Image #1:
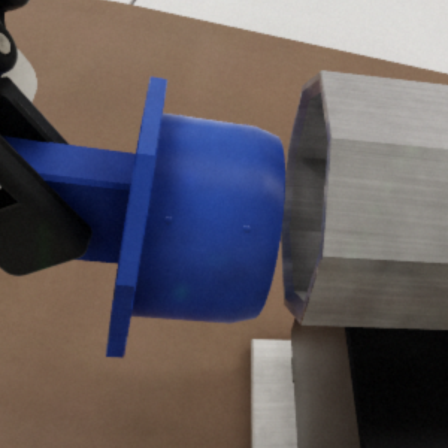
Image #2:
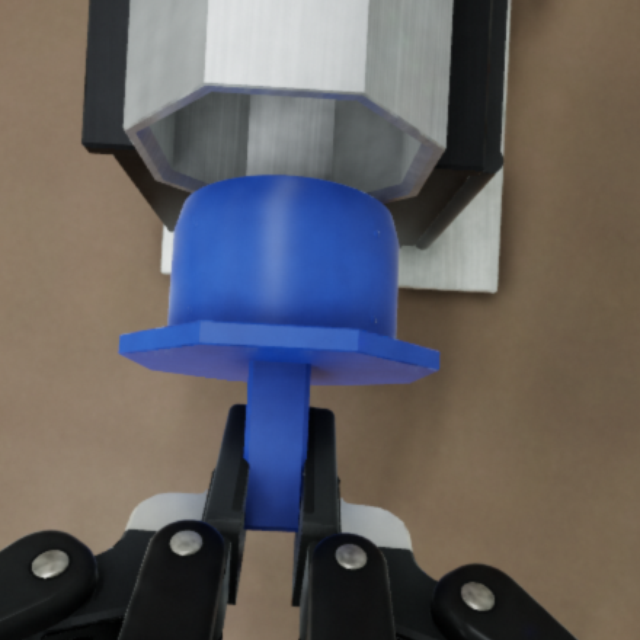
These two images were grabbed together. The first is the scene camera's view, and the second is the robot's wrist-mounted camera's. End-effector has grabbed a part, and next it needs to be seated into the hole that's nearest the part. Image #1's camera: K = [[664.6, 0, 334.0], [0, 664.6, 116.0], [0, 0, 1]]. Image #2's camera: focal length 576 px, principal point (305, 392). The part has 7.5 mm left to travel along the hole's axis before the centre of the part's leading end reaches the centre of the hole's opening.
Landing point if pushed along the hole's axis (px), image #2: (290, 187)
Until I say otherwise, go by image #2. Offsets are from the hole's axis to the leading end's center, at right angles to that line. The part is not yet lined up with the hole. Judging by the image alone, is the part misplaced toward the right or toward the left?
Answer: Toward the right
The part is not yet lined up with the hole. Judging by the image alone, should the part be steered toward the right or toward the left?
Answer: Toward the left
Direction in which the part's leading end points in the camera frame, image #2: [0.05, -1.00, 0.08]
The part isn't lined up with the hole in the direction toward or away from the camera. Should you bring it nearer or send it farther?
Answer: Nearer
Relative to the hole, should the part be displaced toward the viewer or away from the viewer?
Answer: Toward the viewer
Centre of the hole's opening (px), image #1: (301, 194)
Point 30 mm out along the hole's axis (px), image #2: (278, 316)
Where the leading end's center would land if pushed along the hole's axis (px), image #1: (293, 226)
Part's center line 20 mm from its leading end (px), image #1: (184, 216)
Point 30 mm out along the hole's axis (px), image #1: (176, 184)
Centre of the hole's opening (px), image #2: (286, 166)
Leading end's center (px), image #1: (264, 225)
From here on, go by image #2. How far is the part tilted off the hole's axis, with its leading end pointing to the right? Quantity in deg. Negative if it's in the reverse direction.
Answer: 0
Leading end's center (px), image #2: (288, 221)
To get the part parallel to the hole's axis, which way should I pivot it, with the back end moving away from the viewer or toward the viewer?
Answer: Away
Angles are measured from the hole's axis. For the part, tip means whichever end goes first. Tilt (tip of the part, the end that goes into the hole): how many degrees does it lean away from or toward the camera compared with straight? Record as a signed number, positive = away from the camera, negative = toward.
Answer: 4°
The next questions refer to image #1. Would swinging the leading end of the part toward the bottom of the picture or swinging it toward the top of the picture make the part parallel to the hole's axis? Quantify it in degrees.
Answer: 3 deg up
